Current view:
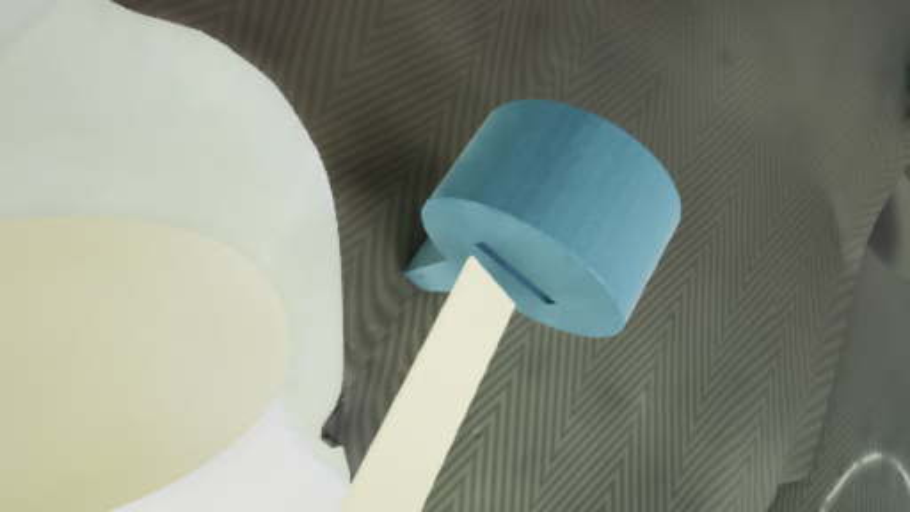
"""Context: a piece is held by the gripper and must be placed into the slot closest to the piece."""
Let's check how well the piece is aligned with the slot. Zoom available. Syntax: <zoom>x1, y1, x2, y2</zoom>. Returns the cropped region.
<zoom>250, 132, 630, 512</zoom>
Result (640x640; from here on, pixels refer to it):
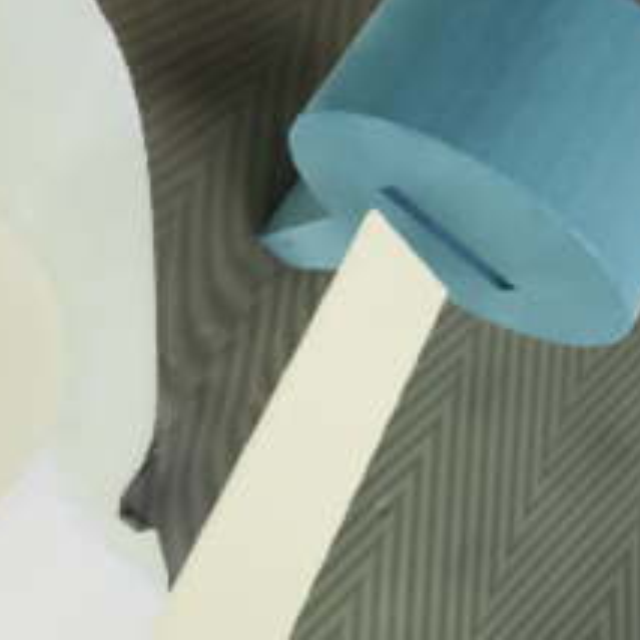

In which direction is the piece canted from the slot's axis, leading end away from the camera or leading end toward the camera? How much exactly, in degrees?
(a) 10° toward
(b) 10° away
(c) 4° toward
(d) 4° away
d

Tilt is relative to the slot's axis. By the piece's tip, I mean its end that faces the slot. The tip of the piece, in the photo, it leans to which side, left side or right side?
left

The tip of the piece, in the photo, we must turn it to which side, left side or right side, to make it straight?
right

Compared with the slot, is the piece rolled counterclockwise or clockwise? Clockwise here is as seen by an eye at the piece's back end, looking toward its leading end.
Clockwise

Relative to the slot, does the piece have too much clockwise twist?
Yes.
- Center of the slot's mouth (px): [448, 240]
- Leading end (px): [411, 251]
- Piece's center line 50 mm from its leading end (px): [270, 538]
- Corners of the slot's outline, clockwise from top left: [377, 188], [392, 185], [518, 290], [499, 290]
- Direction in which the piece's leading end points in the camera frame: [0.44, -0.82, 0.37]
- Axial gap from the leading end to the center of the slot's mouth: 5.1 mm
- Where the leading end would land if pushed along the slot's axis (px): [427, 227]
